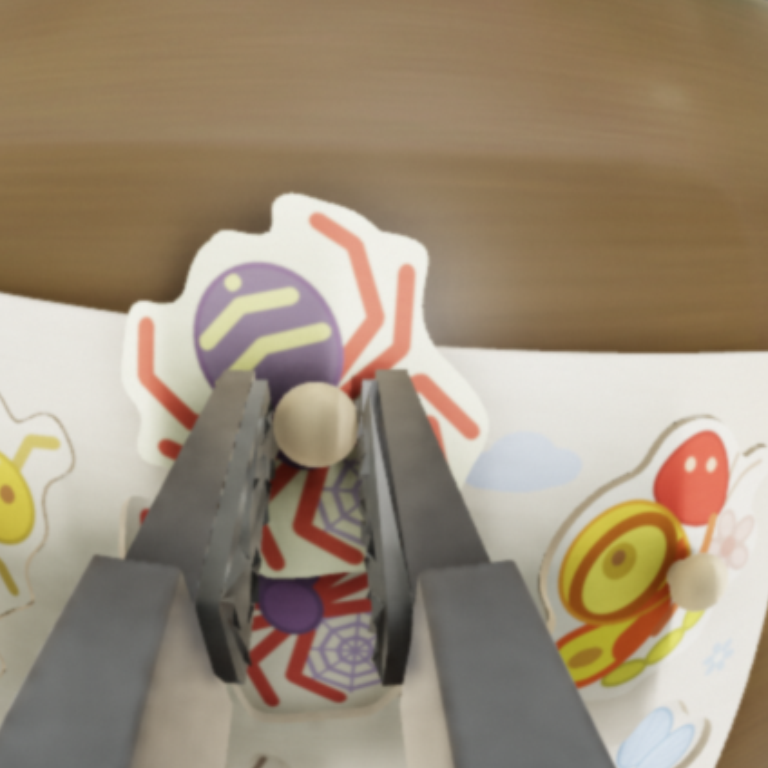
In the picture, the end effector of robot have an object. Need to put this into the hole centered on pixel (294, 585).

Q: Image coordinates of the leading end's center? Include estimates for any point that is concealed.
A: (307,392)
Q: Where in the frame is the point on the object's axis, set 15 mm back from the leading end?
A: (302,402)
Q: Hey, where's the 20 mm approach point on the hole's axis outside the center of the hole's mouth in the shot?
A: (289,637)
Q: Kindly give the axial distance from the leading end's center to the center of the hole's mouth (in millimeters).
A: 2.3 mm
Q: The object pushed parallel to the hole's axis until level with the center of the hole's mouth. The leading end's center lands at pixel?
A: (307,391)
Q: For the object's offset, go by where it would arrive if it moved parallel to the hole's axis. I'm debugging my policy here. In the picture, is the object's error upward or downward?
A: Upward
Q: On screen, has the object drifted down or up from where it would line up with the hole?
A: Up
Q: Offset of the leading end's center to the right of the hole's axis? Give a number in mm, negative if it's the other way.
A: +2.4
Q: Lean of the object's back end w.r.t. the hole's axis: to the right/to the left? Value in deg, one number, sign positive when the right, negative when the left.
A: -1
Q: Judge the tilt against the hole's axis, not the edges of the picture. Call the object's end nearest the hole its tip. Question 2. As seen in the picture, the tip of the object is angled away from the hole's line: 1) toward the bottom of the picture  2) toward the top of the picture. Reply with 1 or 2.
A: 2
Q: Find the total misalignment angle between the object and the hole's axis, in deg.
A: 4 degrees
